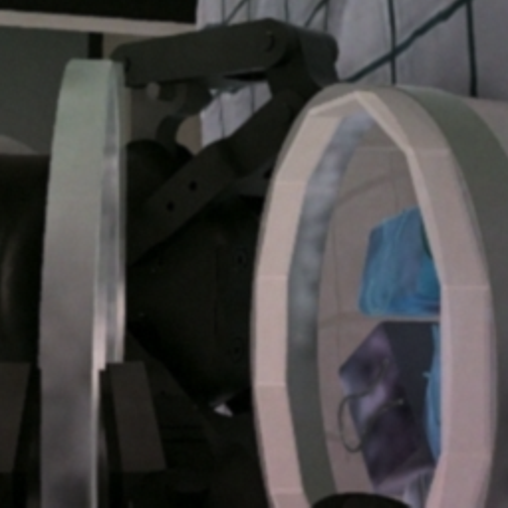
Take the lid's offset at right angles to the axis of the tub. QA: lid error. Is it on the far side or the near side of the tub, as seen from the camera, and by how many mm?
Far side, 7.2 mm
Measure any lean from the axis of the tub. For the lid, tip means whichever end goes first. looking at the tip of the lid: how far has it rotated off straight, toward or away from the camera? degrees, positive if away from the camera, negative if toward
-12°
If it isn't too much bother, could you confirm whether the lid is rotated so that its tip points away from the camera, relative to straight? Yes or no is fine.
No
